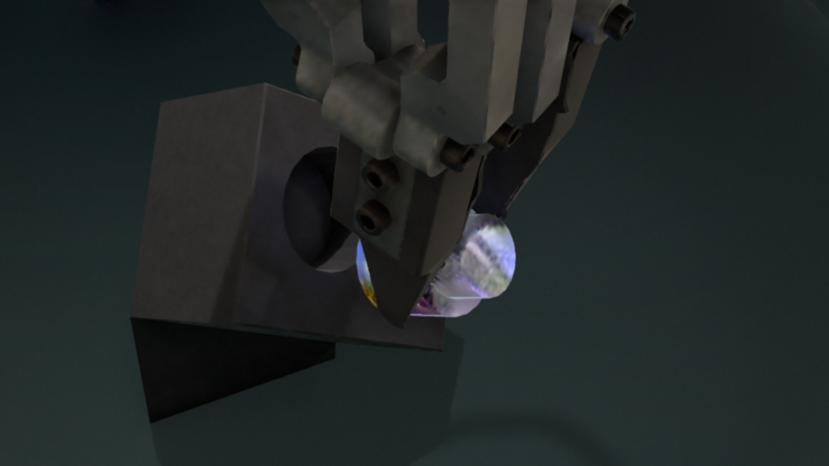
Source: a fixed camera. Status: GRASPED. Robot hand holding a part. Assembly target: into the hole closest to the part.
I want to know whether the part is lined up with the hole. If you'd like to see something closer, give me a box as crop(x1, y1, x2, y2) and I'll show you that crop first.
crop(250, 0, 690, 440)
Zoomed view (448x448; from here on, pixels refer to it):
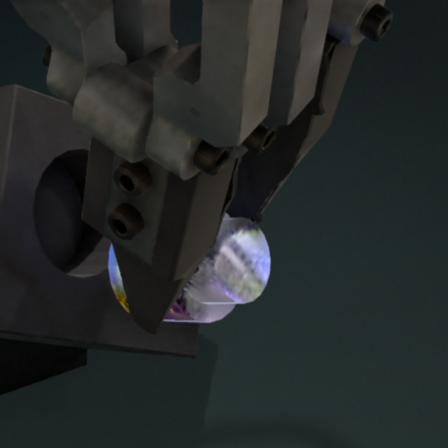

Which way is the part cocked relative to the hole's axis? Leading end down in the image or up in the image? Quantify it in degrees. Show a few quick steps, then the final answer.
Leading end at (145, 266)
20 mm back along its center line: (218, 261)
If it were straight, that would be at (220, 266)
The difference has a component of 5.0 px up in the image
At about 5.29 px/mm, that's 5.0 / 5.29 = 0.9 mm
Its back end leans asin(0.9 / 20) = 3° that way, so its leading end points down in the image
=> Down, 3°

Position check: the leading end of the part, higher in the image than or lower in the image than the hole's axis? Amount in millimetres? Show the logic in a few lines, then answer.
Leading end at (145, 266), hole at (83, 213)
Gap along the axis ≈ 19.4 mm
Pushed straight in, it lands at (81, 266)
Its miss has a component of 52.7 px down in the image
Scale that way ≈ 4.63 px/mm
Offset = 52.7 / 4.63 = 11.4 mm
=> Lower, 11.4 mm

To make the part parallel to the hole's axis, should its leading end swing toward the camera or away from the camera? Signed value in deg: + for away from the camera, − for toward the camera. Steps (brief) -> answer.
If it were straight, the part would be seen about 45° from end-on
It's seen about 44° from end-on
Its back end leans 45 - 44 = 1° toward the camera, so its leading end points away from the camera
=> -1

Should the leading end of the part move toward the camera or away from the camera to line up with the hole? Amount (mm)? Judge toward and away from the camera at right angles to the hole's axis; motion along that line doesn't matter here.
Away, 1.0 mm

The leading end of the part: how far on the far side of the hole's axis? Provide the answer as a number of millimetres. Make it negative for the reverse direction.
-1.0
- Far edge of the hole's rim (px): (129, 213)
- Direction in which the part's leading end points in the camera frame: [-0.71, 0.06, 0.70]
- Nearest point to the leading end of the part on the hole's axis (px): (147, 210)
